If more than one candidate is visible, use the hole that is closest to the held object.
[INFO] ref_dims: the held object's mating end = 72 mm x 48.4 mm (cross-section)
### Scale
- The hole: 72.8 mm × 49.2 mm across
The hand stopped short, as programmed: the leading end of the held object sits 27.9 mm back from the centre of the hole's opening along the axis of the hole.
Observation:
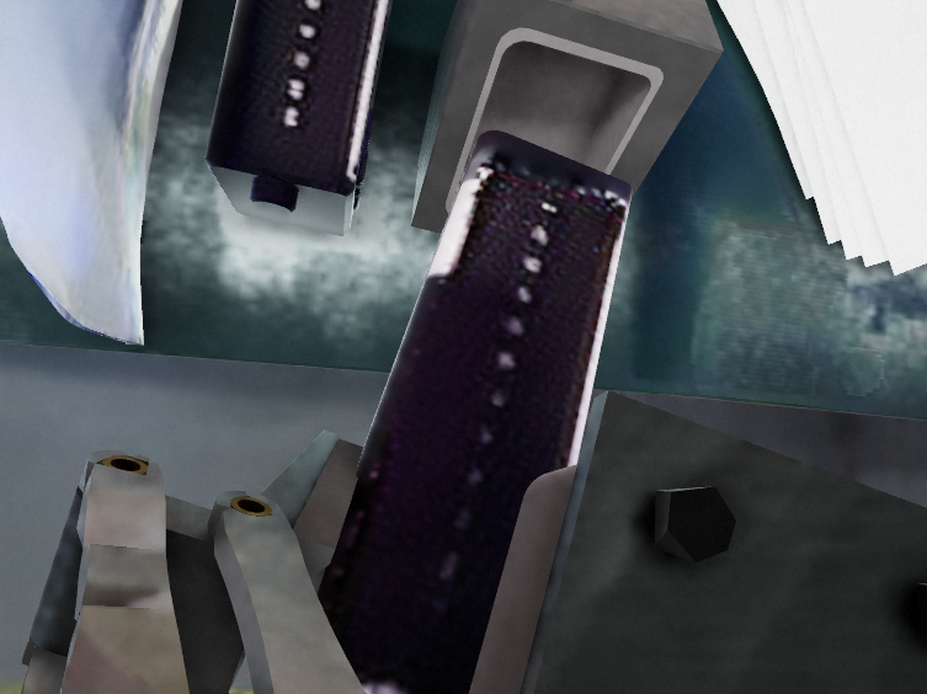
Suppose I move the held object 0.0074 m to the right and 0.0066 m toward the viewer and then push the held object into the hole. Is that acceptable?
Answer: Not yet. Tilt the held object's back end 14° to the right and 7° toward the viewer, pivoting on its leading end. Then make that move, and push it straight in.
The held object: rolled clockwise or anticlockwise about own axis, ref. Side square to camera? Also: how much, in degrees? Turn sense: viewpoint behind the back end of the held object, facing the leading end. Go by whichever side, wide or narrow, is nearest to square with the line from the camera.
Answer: 8° clockwise
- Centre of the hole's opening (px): (542, 151)
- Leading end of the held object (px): (523, 221)
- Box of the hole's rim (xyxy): [449, 35, 655, 239]
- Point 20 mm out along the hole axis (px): (544, 188)
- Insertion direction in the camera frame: [0.04, -0.80, 0.59]
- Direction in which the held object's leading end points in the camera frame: [0.26, -0.85, 0.45]
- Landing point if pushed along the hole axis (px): (522, 168)
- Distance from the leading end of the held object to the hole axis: 0.0099 m
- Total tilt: 16°
